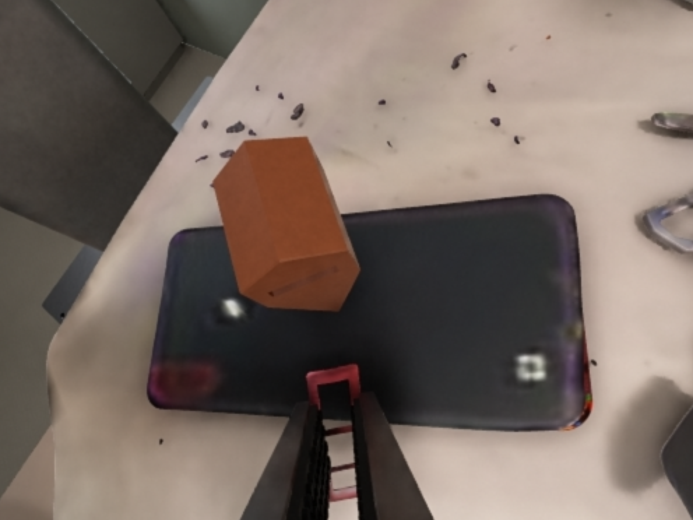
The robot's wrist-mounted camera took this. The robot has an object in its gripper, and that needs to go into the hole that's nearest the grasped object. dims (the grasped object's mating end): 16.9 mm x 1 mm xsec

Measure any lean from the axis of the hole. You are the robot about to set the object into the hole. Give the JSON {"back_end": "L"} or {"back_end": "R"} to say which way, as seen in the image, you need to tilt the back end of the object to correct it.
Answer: {"back_end": "R"}

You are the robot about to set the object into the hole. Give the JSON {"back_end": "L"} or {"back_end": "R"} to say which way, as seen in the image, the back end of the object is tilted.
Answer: {"back_end": "L"}

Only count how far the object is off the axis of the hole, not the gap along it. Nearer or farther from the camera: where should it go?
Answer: nearer

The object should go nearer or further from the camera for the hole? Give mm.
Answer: Nearer, 18 mm.

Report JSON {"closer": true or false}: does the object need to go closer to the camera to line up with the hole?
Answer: {"closer": true}

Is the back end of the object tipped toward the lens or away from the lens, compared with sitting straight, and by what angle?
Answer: Away from the lens, 13.8°

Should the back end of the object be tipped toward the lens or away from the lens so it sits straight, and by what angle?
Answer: Toward the lens, 13.8°

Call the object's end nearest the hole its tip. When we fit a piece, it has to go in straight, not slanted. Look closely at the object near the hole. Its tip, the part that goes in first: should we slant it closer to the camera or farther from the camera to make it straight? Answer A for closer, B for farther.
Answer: B
